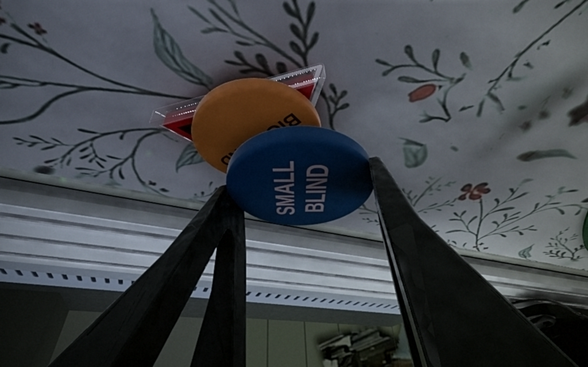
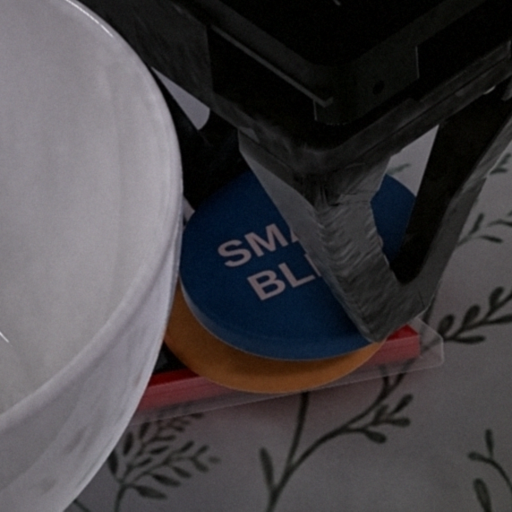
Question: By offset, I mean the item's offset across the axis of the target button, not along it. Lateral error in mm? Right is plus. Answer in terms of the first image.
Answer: 15.1 mm
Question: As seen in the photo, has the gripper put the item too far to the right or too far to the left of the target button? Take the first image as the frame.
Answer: It has put it too far to the right.
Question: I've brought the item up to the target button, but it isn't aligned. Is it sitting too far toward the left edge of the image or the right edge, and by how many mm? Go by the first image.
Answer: The right edge, 15.1 mm
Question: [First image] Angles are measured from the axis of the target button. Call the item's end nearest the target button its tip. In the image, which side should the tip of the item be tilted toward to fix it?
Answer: Left
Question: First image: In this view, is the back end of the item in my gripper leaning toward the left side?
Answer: Yes
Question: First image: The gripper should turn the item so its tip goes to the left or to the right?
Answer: So the tip goes to the left.
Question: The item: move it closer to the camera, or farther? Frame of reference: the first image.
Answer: Farther
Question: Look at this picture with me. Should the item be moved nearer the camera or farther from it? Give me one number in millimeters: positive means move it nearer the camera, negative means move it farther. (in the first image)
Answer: -1.5 mm
